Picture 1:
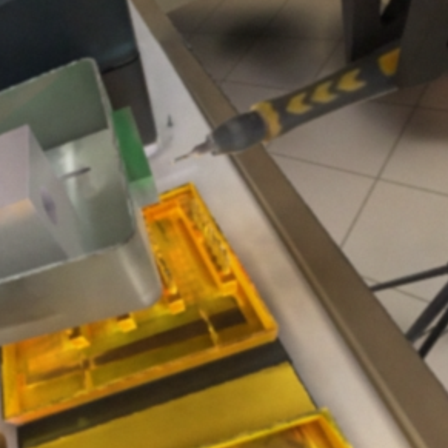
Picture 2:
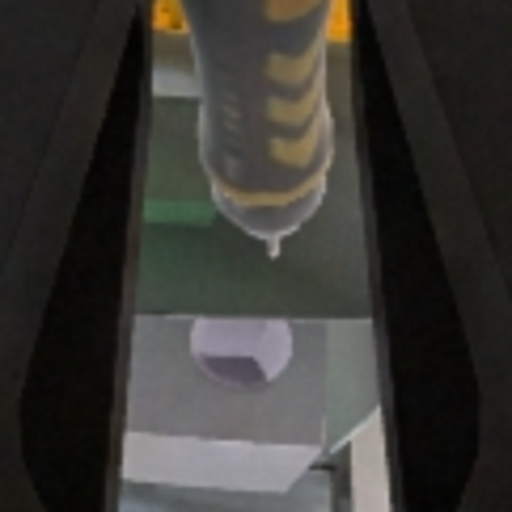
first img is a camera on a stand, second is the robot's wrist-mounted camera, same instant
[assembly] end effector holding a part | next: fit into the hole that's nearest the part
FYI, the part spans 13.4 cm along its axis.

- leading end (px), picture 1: x=169, y=163
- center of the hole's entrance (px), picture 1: x=49, y=205
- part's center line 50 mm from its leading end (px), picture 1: x=293, y=110
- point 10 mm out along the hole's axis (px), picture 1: x=72, y=197
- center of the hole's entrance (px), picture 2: x=241, y=341
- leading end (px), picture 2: x=272, y=252
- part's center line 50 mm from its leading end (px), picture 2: x=263, y=93
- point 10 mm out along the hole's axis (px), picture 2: x=247, y=327
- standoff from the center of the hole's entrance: 50.2 mm
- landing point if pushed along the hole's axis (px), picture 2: x=239, y=339
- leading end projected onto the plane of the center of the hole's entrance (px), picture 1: x=50, y=206

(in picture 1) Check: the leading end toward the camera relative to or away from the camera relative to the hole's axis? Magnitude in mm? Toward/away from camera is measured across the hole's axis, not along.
away, 0.5 mm

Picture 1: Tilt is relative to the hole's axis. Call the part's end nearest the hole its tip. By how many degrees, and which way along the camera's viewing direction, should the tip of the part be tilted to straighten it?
7° away from the camera

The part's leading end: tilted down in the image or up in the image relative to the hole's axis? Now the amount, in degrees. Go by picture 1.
down, 3°

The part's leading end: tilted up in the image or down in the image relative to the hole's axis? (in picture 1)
down
